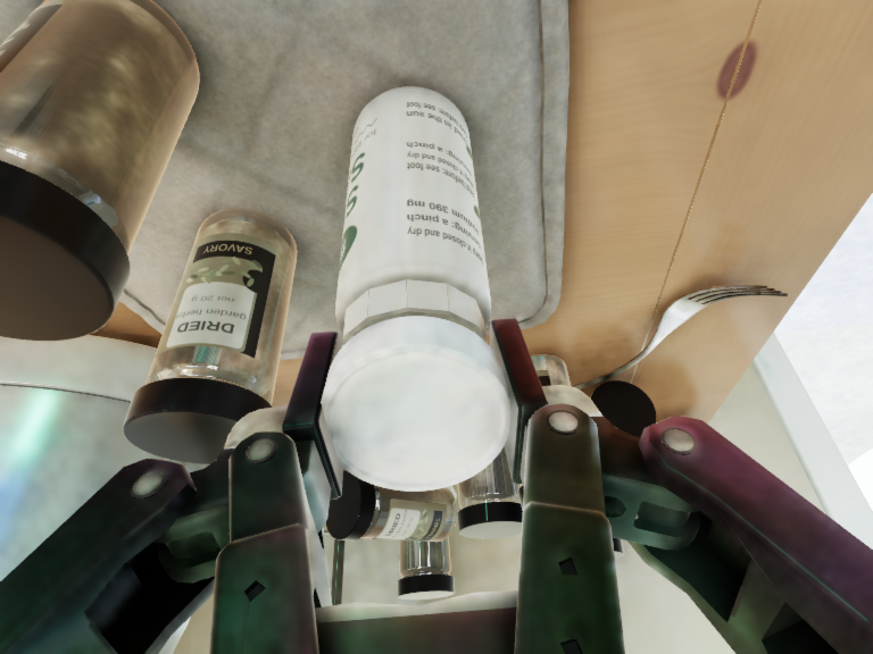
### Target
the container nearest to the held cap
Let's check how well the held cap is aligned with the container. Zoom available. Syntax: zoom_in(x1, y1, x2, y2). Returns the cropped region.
zoom_in(290, 290, 560, 560)
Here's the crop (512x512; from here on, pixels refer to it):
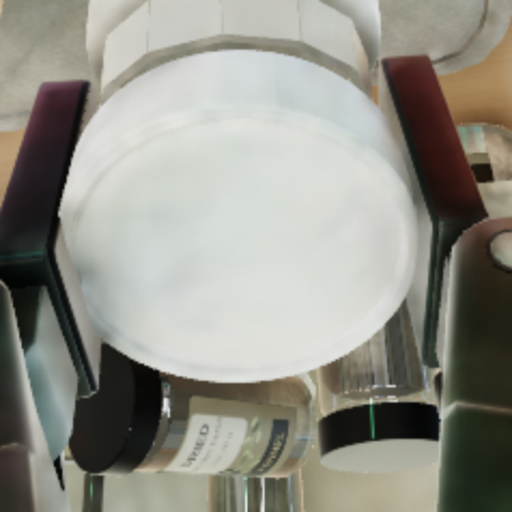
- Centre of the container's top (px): (235, 118)
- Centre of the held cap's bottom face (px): (239, 193)
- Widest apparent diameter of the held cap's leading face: 337 px
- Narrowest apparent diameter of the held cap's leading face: 265 px
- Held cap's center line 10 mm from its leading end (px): (240, 247)
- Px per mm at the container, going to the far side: 4.1
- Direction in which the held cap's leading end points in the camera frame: [-0.05, -0.51, 0.86]
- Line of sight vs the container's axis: 57°
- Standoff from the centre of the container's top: 11 mm
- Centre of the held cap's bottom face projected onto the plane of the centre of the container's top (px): (237, 120)

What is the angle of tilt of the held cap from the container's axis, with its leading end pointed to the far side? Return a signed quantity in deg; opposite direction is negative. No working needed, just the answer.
23

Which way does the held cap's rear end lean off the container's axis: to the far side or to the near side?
Near side

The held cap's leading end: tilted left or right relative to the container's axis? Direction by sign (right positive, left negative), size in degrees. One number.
0
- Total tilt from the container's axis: 23°
